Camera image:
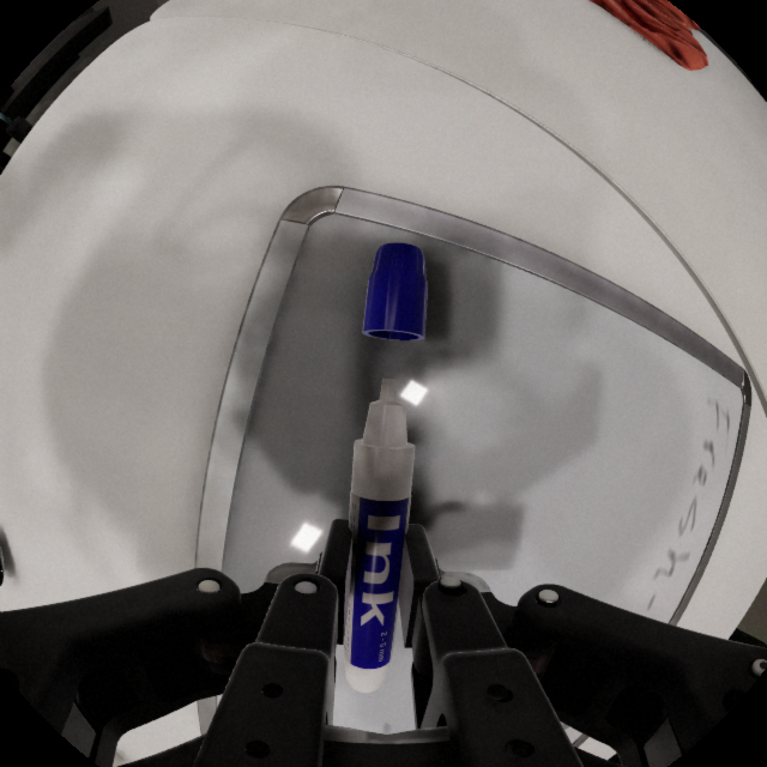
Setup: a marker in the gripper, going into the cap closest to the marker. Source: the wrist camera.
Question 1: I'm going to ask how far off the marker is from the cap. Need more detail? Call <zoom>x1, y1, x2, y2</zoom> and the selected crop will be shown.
<zoom>260, 280, 500, 520</zoom>
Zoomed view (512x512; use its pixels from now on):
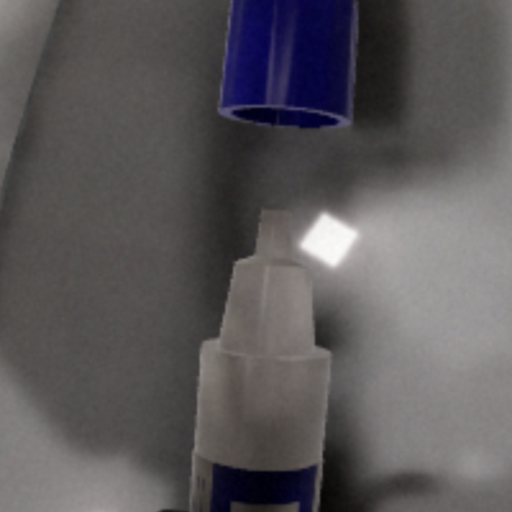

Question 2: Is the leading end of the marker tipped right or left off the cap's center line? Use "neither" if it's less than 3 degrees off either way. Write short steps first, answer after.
Leading end at (276, 210)
30 mm back along its center line: (259, 430)
If it were straight, that would be at (257, 429)
The difference has a component of 2.3 px right
At about 7.34 px/mm, that's 2.3 / 7.34 = 0.3 mm
Its tail end leans asin(0.3 / 30) = 1° that way, so its leading end points left
Final answer: neither

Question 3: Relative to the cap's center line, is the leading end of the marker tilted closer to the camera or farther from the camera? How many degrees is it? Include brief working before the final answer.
Leading end at (276, 210)
30 mm back along its center line: (259, 430)
If it were straight, that would be at (257, 429)
The difference has a component of 1.2 px closer to the camera
At about 2.06 px/mm, that's 1.2 / 2.06 = 0.6 mm
Its tail end leans asin(0.6 / 30) = 1° that way, so its leading end points farther from the camera
Final answer: 1 degree farther

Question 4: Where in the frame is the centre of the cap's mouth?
(285, 117)

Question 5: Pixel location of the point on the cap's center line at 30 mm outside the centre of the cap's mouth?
(265, 335)

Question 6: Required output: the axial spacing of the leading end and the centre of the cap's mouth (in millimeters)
12.9

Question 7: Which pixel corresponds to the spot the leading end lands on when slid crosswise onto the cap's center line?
(277, 211)

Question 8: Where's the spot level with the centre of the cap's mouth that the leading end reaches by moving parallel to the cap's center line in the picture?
(285, 115)
